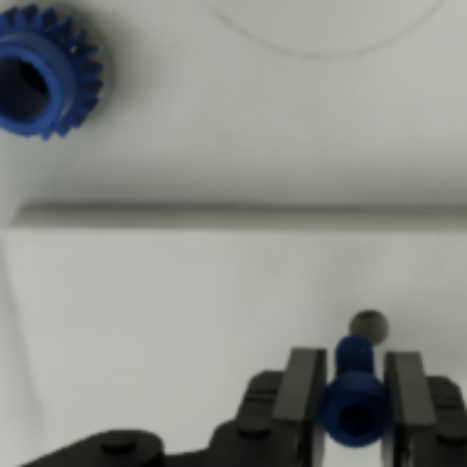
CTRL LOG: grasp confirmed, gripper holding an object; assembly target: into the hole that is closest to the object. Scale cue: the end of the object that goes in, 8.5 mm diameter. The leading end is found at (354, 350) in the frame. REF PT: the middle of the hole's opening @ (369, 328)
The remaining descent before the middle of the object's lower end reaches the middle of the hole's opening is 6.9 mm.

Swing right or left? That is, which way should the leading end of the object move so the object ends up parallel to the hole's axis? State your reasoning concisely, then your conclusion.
Leading end at (354, 350)
20 mm back along its center line: (355, 396)
If it were straight, that would be at (361, 400)
The difference has a component of 5.0 px left
At about 5.08 px/mm, that's 5.0 / 5.08 = 1.0 mm
Its rear end leans asin(1.0 / 20) = 3° that way, so its leading end points right
Answer: left
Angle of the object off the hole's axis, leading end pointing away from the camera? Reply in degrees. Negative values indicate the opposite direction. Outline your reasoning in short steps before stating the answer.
Leading end at (354, 350)
20 mm back along its center line: (355, 396)
If it were straight, that would be at (361, 400)
The difference has a component of 4.3 px toward the camera
At about 4.27 px/mm, that's 4.3 / 4.27 = 1.0 mm
Its rear end leans asin(1.0 / 20) = 3° that way, so its leading end points away from the camera
Answer: 3
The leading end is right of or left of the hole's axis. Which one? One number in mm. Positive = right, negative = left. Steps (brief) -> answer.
Leading end at (354, 350), hole at (369, 328)
Gap along the axis ≈ 6.9 mm
Pushed straight in, it lands at (352, 335)
Its miss has a component of 18.2 px left
Scale that way ≈ 4.46 px/mm
Offset = 18.2 / 4.46 = 4.1 mm
Answer: -4.1
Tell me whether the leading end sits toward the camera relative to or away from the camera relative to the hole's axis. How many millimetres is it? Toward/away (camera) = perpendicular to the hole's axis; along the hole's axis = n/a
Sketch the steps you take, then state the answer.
Leading end at (354, 350), hole at (369, 328)
Gap along the axis ≈ 6.9 mm
Pushed straight in, it lands at (352, 335)
Its miss has a component of 4.1 px away from the camera
Scale that way ≈ 3.95 px/mm
Offset = 4.1 / 3.95 = 1.0 mm
Answer: 1.0 mm away
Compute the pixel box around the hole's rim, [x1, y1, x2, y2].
[349, 310, 389, 346]
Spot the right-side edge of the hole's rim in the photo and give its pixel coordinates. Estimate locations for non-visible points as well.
(389, 325)
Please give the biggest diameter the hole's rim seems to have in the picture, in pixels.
40
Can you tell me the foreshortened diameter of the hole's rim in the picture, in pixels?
35
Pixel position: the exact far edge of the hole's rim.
(372, 346)
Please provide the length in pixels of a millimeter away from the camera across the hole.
4.0
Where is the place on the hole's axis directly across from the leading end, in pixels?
(372, 343)
